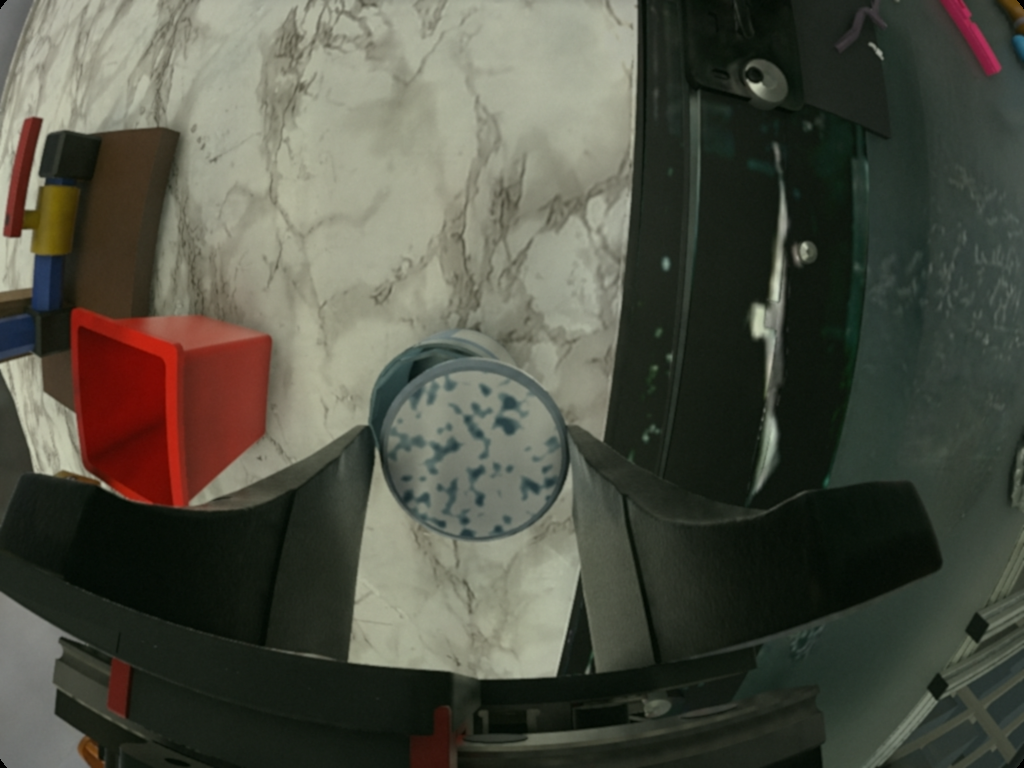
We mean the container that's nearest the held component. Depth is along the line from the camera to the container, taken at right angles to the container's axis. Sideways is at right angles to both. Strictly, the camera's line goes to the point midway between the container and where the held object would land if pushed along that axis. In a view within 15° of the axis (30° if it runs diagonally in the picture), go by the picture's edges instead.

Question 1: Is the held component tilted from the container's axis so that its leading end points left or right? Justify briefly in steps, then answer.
Leading end at (475, 449)
10 mm back along its center line: (473, 457)
If it were straight, that would be at (471, 460)
The difference has a component of 1.2 px right
At about 3.01 px/mm, that's 1.2 / 3.01 = 0.4 mm
Its rear end leans asin(0.4 / 10) = 2° that way, so its leading end points left
So: left
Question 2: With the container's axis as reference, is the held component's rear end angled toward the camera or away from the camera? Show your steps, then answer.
If it were straight, the held component would be seen about 24° from end-on
It's seen about 17° from end-on
Its rear end leans 24 - 17 = 7° toward the camera, so its leading end points away from the camera
So: toward
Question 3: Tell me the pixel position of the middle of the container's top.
(436, 425)
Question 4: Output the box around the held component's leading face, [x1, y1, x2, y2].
[385, 357, 566, 530]
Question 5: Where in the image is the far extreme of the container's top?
(408, 481)
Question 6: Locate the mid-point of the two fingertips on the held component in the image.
(472, 420)
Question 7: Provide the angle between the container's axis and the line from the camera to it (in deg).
23
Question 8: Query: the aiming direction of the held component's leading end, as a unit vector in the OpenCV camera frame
[-0.03, -0.14, 0.99]
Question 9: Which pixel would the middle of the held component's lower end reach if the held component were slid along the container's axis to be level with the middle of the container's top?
(481, 432)
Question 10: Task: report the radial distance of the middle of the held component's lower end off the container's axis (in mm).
18.0
